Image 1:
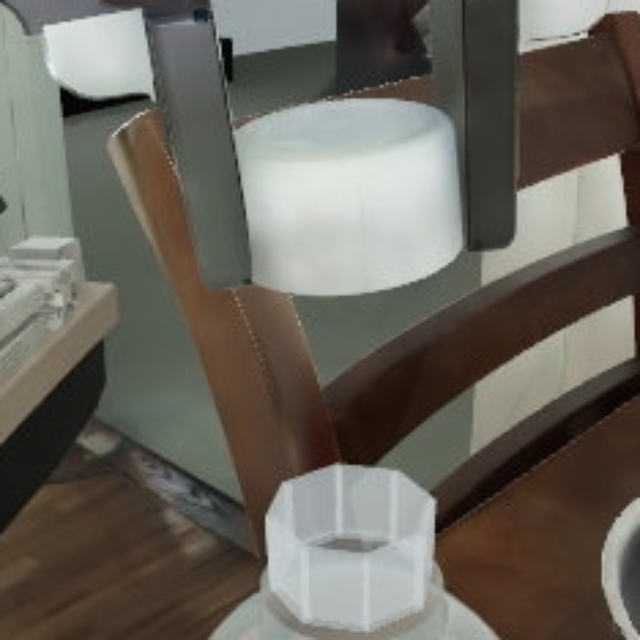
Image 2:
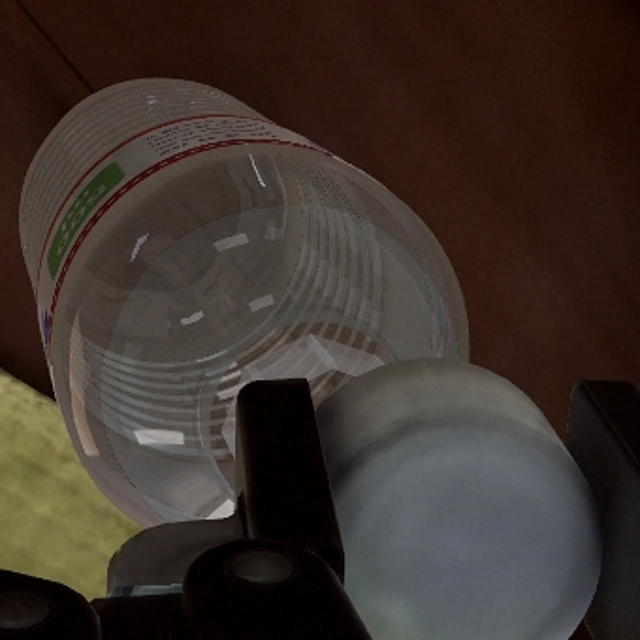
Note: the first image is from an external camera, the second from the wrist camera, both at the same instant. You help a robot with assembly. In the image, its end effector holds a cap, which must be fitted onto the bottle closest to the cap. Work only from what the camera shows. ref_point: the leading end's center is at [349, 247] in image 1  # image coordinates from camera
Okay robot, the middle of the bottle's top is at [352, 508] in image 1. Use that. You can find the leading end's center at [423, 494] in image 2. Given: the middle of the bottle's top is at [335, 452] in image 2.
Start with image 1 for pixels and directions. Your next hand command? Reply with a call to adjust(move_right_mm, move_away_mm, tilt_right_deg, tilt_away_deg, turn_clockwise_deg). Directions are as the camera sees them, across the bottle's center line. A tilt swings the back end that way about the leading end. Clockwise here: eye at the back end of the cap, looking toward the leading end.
adjust(0.2, -7.0, 6, 3, 0)
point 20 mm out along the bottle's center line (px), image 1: [351, 383]
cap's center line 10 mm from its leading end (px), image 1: [342, 176]
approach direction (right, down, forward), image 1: [-0.01, 0.84, 0.55]
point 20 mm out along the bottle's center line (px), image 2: [374, 505]
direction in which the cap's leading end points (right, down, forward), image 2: [-0.05, -0.22, 0.97]
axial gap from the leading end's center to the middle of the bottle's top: 37 mm
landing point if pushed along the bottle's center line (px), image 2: [342, 398]
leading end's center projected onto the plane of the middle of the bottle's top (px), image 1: [350, 481]
